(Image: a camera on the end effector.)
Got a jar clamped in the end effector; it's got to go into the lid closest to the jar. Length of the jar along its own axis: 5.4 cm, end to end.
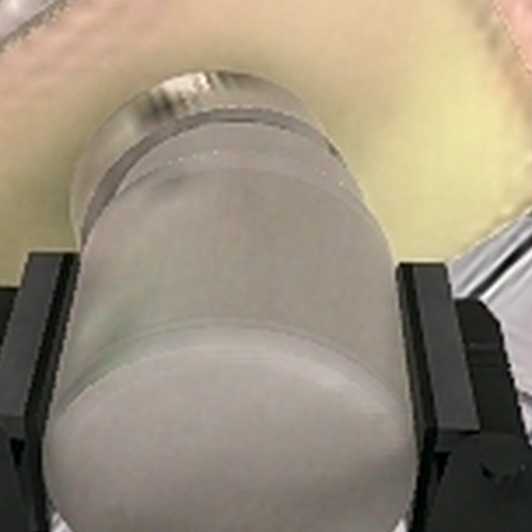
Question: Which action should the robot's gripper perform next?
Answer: Tilt the jar's back end 15 degrees right and 6 degrees farther from the camera, pivoting on its leading end. Move the jar 0.0026 m left and 0.0035 m farther from the camera. Then slide it straight in.
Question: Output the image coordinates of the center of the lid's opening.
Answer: [220, 231]
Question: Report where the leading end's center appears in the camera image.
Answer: [239, 235]
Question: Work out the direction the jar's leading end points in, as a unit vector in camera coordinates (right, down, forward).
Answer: [0.03, -0.61, 0.79]
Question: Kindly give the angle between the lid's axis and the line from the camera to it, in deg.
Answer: 38 degrees
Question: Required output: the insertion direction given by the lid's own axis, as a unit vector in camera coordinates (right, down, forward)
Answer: [-0.25, -0.60, 0.76]
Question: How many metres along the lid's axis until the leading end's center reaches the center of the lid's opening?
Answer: 0.0075 m
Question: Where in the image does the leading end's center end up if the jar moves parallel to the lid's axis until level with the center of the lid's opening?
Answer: [228, 209]
